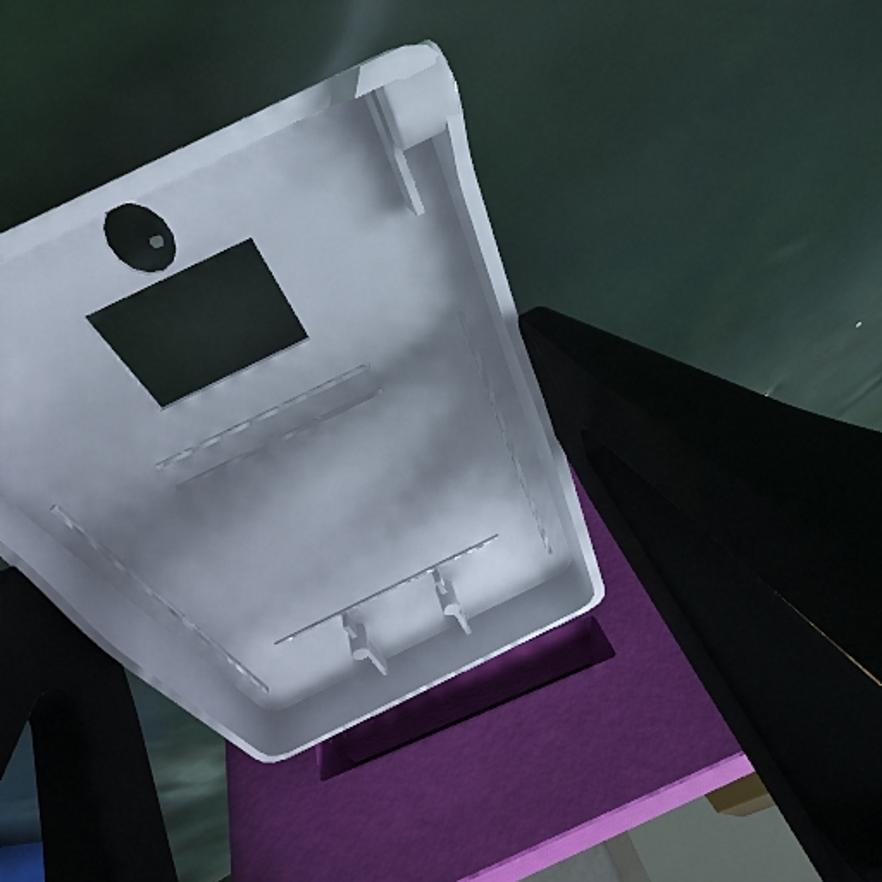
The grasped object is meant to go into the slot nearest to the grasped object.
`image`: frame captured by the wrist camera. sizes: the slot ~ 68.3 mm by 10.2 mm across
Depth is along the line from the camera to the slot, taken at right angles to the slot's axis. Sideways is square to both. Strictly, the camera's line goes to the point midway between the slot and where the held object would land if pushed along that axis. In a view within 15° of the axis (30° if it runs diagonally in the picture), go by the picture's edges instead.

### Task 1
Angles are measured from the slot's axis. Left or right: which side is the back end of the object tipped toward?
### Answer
Left
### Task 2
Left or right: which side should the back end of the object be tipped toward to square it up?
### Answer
Right
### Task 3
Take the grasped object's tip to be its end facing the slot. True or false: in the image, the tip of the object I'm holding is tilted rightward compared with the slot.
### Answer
True
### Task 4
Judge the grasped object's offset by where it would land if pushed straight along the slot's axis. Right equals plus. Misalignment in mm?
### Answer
-3 mm
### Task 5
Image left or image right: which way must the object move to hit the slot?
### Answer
Image right
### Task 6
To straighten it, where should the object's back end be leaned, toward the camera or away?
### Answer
It should be leaned toward the camera.
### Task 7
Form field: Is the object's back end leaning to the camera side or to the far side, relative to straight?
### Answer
The back end leans 12.2° to the far side.
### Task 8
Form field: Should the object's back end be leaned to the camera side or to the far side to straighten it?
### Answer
The back end should be leaned 12.2° to the camera side.
